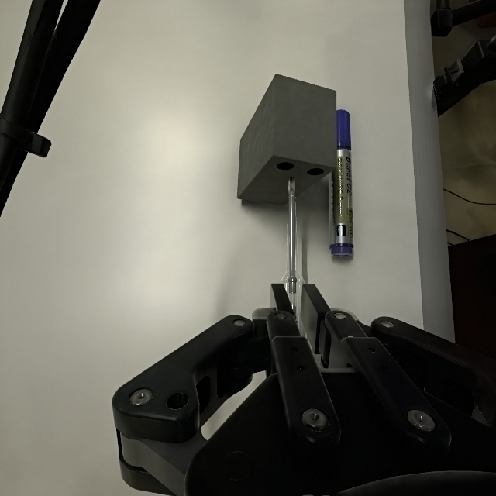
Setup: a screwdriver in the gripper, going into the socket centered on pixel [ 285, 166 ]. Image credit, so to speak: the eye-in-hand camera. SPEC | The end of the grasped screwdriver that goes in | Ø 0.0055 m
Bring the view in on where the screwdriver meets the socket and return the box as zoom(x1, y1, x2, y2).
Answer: zoom(220, 150, 320, 250)
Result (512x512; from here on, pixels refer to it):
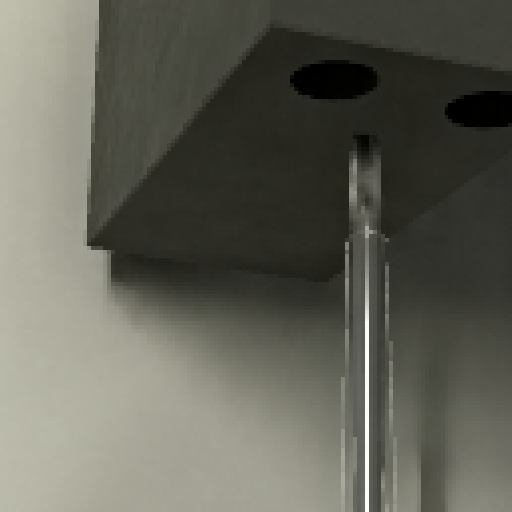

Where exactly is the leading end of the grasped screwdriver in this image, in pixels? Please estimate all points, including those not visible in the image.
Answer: (365, 135)

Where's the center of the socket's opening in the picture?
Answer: (334, 81)

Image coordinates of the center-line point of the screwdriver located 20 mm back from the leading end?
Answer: (366, 286)

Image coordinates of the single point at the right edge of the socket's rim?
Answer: (379, 80)

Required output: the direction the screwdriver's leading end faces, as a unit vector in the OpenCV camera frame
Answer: [0.03, -0.97, 0.24]

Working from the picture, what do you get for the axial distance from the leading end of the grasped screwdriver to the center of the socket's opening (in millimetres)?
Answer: 4

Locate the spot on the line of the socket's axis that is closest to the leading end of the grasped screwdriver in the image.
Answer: (333, 112)

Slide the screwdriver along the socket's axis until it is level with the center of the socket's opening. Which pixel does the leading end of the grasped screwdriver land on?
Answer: (365, 104)

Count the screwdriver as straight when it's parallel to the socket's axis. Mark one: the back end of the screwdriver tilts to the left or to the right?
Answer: right

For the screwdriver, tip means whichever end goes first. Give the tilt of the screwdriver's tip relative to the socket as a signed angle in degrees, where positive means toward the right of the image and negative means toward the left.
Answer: -2°

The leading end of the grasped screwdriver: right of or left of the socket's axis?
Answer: right

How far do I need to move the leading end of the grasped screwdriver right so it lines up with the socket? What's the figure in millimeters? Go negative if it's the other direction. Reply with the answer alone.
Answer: -4

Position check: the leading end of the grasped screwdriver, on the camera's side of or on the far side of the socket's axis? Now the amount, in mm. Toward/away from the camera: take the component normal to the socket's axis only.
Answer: 7 mm to the far side

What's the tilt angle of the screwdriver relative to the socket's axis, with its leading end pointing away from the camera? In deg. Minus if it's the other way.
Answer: 3

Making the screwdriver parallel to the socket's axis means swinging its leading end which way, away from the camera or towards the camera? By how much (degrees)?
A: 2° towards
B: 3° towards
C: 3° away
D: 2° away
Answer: B
